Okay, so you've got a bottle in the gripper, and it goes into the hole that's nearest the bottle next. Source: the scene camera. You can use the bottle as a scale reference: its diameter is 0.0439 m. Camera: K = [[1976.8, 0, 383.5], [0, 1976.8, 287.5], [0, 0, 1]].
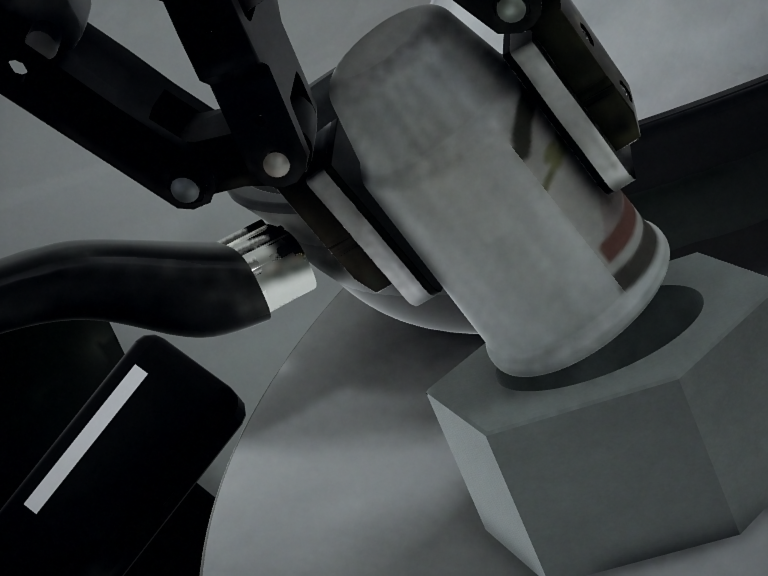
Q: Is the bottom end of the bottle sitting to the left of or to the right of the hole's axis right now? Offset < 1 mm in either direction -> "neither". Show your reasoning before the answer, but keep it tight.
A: Lower end at (581, 303), hole at (598, 336)
Gap along the axis ≈ 7.5 mm
Pushed straight in, it lands at (594, 334)
Its miss has a component of 3.0 px to the left
Scale that way ≈ 4.83 px/mm
Offset = 3.0 / 4.83 = 0.6 mm
Answer: neither
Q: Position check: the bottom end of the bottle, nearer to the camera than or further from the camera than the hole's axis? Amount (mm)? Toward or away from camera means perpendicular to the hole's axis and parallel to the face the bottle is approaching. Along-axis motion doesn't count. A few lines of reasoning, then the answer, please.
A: Lower end at (581, 303), hole at (598, 336)
Gap along the axis ≈ 7.5 mm
Pushed straight in, it lands at (594, 334)
Its miss has a component of 3.1 px further from the camera
Scale that way ≈ 1.57 px/mm
Offset = 3.1 / 1.57 = 2.0 mm
Answer: further, 2.0 mm
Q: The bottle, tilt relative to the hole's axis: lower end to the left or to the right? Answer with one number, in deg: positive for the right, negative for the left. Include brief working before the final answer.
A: Lower end at (581, 303)
50 mm back along its center line: (442, 124)
If it were straight, that would be at (492, 83)
The difference has a component of 61.2 px to the left
At about 5.04 px/mm, that's 61.2 / 5.04 = 12.1 mm
Its tail end leans asin(12.1 / 50) = 14° that way, so its lower end points to the right
Answer: +14
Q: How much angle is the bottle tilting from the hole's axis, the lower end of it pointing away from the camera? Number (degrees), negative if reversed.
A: +10
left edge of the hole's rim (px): (495, 377)
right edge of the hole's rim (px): (702, 295)
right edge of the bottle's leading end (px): (669, 242)
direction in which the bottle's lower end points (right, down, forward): [0.59, 0.71, 0.39]
